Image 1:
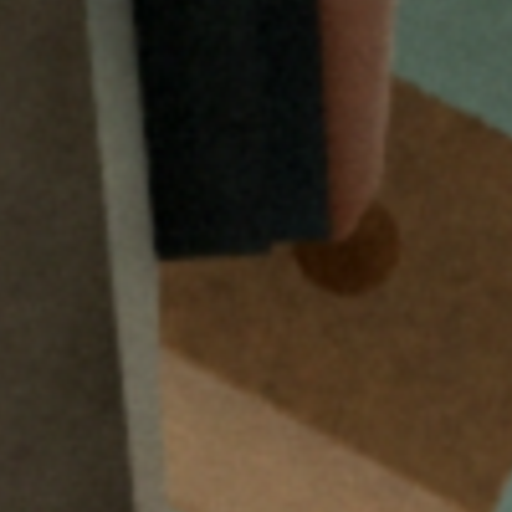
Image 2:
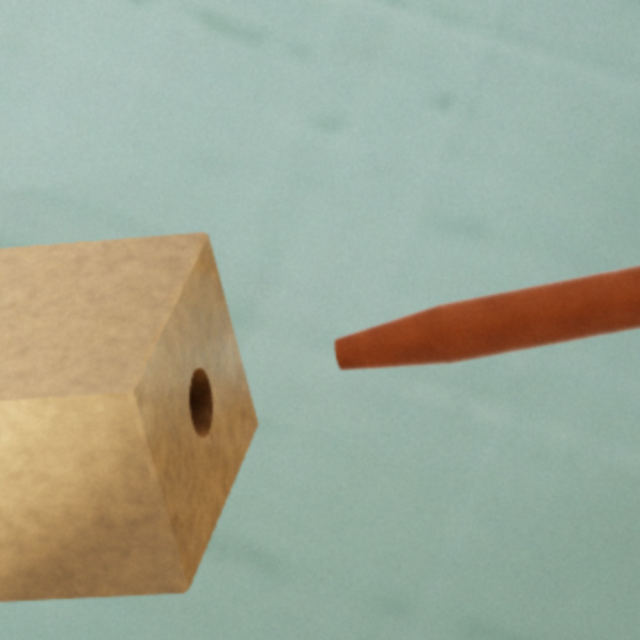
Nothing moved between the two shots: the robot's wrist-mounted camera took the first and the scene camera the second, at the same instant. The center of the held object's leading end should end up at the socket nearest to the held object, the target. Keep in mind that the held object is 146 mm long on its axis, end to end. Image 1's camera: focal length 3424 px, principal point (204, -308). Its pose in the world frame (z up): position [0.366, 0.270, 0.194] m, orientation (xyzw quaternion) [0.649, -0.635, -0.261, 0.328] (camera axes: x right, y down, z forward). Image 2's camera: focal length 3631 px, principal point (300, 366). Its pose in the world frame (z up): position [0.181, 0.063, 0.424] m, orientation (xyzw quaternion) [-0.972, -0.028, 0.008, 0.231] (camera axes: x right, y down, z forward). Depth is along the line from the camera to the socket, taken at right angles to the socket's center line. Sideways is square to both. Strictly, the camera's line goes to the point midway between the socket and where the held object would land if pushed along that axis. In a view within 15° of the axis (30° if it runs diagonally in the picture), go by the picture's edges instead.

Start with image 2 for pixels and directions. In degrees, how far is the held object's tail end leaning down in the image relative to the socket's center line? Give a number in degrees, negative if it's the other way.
-7

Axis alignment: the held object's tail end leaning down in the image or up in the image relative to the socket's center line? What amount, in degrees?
Up, 7 deg

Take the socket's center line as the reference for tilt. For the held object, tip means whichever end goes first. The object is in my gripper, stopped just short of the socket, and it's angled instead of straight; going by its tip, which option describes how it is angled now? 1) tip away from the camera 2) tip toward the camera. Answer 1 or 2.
2

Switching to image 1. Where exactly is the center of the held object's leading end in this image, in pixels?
(328, 216)

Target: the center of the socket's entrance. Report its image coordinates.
(345, 243)

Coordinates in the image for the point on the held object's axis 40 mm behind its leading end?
(326, 35)

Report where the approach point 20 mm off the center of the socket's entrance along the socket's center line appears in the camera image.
(388, 165)

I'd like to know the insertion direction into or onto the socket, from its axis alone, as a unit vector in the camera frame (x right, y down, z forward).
[-0.10, 0.40, 0.91]

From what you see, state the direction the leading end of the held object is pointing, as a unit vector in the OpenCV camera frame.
[0.04, 0.39, 0.92]

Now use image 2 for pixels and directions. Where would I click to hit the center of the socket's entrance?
(201, 402)

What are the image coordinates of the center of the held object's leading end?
(339, 354)

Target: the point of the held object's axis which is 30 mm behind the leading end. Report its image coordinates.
(608, 300)

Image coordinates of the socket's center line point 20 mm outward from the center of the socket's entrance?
(375, 391)

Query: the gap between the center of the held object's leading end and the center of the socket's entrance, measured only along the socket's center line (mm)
16.3 mm

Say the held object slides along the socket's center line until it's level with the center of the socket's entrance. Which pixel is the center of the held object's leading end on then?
(197, 364)

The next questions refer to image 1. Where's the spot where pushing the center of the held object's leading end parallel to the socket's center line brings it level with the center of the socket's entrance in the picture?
(297, 276)
